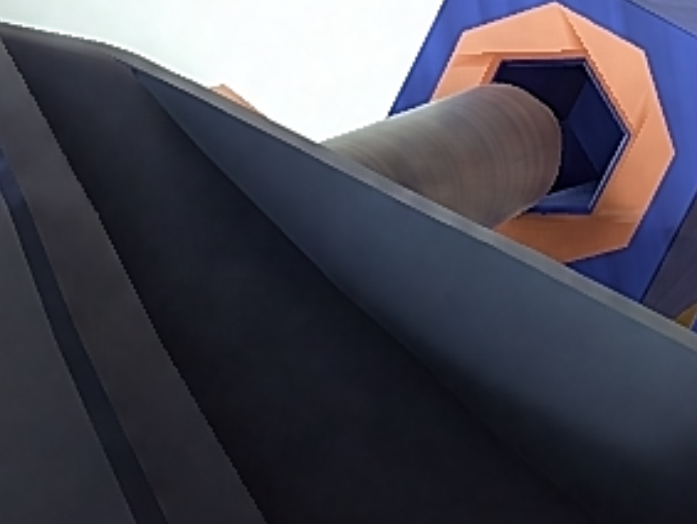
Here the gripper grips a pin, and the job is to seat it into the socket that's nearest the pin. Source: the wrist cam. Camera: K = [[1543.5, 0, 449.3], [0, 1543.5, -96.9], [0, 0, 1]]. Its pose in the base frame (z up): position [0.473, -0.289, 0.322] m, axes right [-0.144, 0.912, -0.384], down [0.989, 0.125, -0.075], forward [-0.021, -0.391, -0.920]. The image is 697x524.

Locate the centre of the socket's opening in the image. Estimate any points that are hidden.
(543, 135)
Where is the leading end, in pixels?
(524, 137)
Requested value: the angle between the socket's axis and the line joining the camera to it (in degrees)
20
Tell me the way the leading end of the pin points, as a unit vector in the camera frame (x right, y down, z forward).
[0.42, -0.03, 0.91]
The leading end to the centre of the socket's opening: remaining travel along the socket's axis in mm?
2.3 mm
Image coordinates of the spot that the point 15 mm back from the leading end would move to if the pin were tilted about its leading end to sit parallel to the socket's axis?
(451, 150)
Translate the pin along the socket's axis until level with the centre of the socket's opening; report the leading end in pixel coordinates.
(533, 135)
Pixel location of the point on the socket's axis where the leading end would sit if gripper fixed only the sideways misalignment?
(533, 137)
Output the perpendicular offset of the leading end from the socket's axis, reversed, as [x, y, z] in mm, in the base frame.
[-0.1, 0.8, 0.0]
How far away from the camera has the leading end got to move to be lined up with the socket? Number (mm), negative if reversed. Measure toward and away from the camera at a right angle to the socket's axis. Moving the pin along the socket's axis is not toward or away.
-0.8
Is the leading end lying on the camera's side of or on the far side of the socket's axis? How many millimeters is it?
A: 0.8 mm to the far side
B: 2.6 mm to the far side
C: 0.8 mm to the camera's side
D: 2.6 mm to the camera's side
A
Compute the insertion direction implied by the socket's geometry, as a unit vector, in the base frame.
[0.00, 0.00, -1.00]
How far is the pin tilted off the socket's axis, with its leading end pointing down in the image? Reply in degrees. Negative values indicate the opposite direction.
-6
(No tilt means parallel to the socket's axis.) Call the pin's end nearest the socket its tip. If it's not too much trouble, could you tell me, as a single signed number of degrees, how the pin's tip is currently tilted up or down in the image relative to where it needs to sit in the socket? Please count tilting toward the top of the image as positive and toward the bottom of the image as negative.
+6°
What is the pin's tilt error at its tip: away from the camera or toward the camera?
The tip is off by 4° toward the camera.
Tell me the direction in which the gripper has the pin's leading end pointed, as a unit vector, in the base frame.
[-0.11, 0.02, -0.99]
